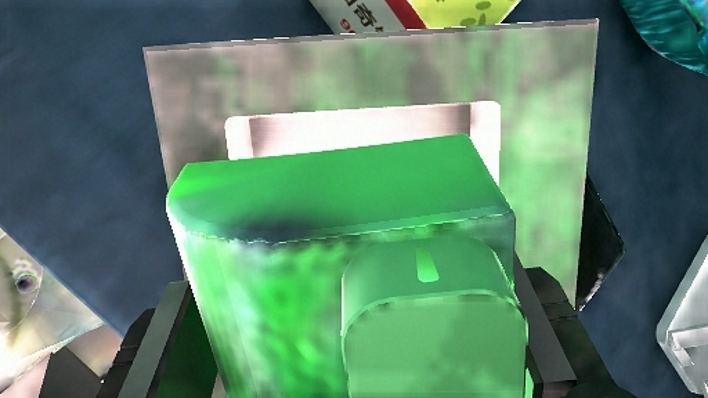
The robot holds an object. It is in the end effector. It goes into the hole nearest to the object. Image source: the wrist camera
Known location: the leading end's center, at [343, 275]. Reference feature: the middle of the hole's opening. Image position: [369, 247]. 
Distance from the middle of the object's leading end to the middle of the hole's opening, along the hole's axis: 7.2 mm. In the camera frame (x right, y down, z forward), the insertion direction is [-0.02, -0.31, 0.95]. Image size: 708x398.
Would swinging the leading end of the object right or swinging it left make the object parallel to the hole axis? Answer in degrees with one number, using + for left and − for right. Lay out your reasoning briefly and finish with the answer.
Leading end at [343, 275]
30 mm back along its center line: [343, 366]
If it were straight, that would be at [343, 347]
The difference has a component of 1.8 px left
At about 5.27 px/mm, that's 1.8 / 5.27 = 0.3 mm
Its rear end leans asin(0.3 / 30) = 1° that way, so its leading end points right
Answer: 1

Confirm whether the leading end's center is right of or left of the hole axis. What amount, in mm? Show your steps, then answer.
Leading end at [343, 275], hole at [369, 247]
Gap along the axis ≈ 7.2 mm
Pushed straight in, it lands at [343, 262]
Its miss has a component of 26.6 px left
Scale that way ≈ 3.9 px/mm
Offset = 26.6 / 3.9 = 6.8 mm
Answer: left, 6.8 mm

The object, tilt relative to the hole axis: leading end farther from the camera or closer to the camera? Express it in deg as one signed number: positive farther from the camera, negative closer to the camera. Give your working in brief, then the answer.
If it were straight, the object would be seen about 27° from end-on
It's seen about 35° from end-on
Its rear end leans 35 - 27 = 8° farther from the camera, so its leading end points closer to the camera
Answer: -8

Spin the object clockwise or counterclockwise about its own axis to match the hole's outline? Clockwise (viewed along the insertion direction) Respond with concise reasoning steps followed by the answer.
Across its leading end, its midline runs from [219, 287] to [470, 262]
Matched to the hole, that would run from [217, 282] to [470, 268]
So it's rolled about 3° counterclockwise
Answer: clockwise

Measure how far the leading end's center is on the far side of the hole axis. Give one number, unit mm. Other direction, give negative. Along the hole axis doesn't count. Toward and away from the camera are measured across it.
3.7

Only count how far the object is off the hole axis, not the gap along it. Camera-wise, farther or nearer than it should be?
Farther
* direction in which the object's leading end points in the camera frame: [-0.01, -0.45, 0.89]
